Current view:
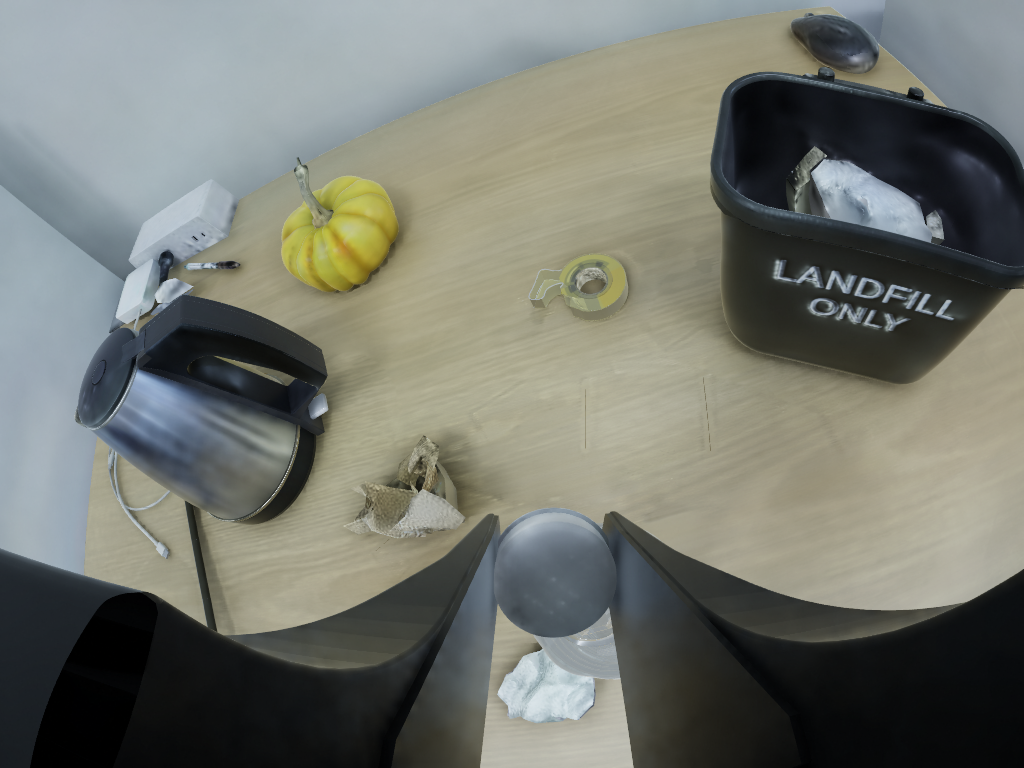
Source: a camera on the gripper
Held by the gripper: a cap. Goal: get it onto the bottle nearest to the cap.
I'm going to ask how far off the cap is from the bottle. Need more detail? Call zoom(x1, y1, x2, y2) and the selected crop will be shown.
zoom(440, 460, 660, 680)
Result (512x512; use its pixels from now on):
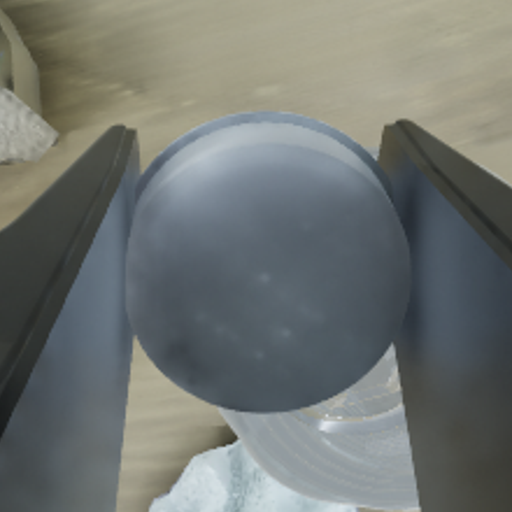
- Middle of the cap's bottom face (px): [262, 249]
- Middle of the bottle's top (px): [342, 327]
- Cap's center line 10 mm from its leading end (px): [267, 279]
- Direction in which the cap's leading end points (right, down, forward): [0.03, 0.07, 1.00]
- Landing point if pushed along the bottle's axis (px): [329, 269]
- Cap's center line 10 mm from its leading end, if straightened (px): [238, 242]
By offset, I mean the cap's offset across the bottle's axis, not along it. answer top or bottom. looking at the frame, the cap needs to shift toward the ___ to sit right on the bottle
bottom
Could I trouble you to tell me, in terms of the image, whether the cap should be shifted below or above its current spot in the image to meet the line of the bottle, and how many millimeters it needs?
Below, 8 mm
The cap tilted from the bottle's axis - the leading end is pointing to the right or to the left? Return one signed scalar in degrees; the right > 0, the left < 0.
-14
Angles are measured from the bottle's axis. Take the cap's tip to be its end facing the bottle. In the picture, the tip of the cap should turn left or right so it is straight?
right
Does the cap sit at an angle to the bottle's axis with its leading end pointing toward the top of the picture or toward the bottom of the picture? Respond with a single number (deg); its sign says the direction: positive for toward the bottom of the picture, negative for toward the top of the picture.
-20
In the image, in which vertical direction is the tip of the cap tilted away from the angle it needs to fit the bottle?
Up
